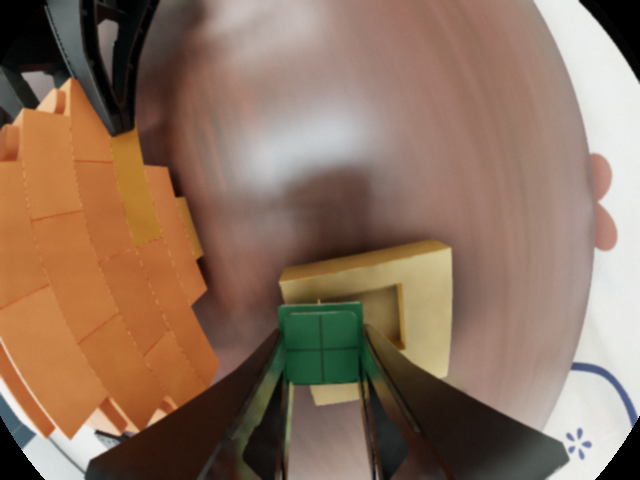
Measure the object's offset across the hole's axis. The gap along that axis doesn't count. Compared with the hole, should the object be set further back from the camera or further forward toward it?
Further back
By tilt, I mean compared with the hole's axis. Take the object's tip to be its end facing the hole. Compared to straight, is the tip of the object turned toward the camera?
No
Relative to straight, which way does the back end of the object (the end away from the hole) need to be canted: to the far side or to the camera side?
Far side
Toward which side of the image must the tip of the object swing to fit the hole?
Right
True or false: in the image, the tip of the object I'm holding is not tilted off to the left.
False
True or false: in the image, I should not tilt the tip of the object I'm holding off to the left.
True
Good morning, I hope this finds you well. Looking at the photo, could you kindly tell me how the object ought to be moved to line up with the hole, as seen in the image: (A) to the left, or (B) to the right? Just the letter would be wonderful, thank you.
B
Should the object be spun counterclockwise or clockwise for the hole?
Counterclockwise
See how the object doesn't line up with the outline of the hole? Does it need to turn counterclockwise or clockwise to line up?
counterclockwise
